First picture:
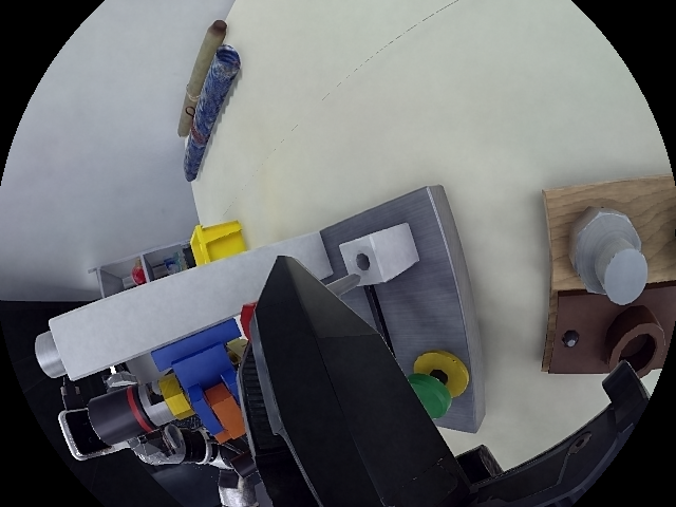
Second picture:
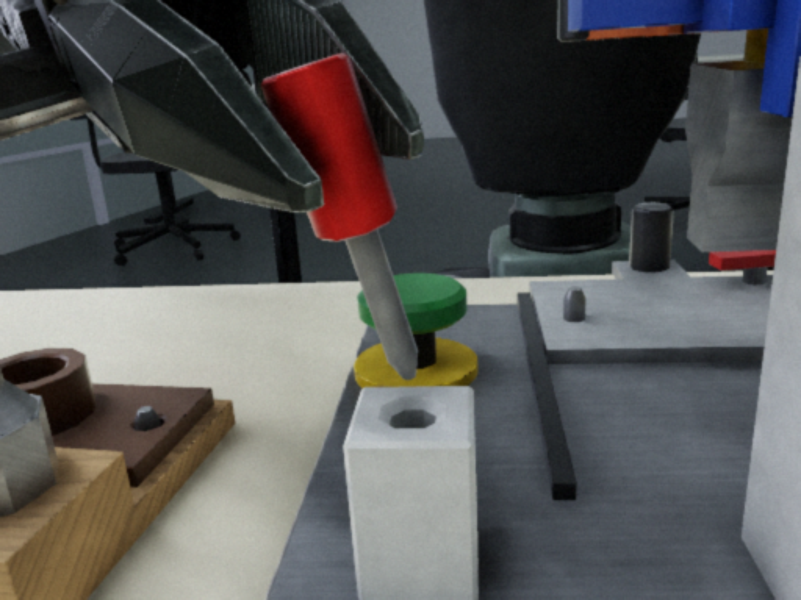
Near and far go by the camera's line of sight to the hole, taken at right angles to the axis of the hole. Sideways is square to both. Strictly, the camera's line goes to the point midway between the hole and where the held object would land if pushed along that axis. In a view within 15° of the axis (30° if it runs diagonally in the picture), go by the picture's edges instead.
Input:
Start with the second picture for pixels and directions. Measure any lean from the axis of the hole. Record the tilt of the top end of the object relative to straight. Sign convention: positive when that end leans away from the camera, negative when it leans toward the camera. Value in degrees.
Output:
-2°
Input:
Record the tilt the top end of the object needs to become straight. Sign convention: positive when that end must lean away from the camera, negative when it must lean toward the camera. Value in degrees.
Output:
2°
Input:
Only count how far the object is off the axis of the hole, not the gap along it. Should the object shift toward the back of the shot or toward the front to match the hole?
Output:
Toward the front
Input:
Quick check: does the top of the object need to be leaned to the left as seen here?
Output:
No.
